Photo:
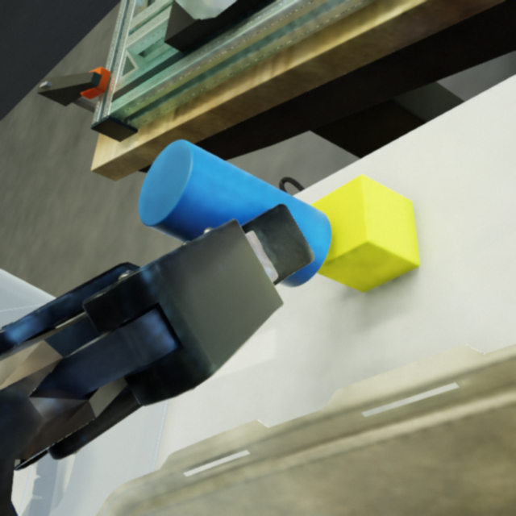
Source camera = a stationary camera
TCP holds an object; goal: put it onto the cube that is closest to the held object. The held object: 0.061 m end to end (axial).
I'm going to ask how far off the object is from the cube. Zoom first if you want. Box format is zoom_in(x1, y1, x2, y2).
zoom_in(90, 100, 400, 410)
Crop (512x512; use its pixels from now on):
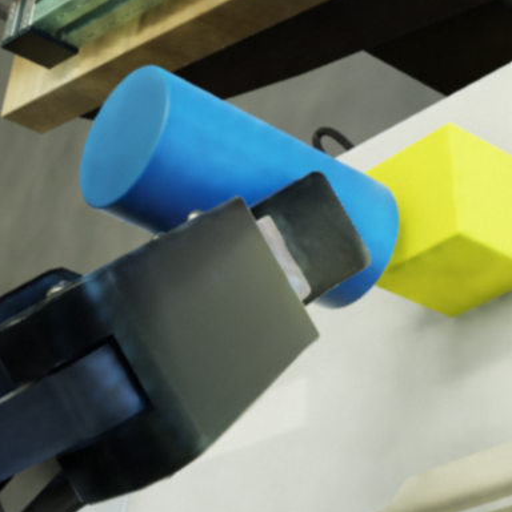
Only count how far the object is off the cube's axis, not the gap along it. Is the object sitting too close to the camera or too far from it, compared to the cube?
Too far
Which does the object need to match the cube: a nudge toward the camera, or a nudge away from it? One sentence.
It needs a nudge toward the camera.
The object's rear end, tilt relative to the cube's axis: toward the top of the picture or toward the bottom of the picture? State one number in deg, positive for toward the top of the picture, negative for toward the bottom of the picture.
1
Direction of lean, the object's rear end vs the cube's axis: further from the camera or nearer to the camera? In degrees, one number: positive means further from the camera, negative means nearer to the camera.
1
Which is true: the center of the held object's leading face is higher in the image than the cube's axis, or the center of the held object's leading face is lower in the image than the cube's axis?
Lower
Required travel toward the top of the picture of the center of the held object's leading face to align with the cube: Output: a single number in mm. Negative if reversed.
13.5
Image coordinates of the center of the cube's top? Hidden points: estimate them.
[405, 201]
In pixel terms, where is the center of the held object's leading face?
[351, 245]
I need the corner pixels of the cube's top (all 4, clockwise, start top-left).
[357, 173], [450, 118], [459, 232], [362, 283]
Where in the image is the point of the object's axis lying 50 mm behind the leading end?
[167, 157]
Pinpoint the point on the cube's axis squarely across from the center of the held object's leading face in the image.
[396, 196]
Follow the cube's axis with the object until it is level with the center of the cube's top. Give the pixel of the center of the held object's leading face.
[360, 249]
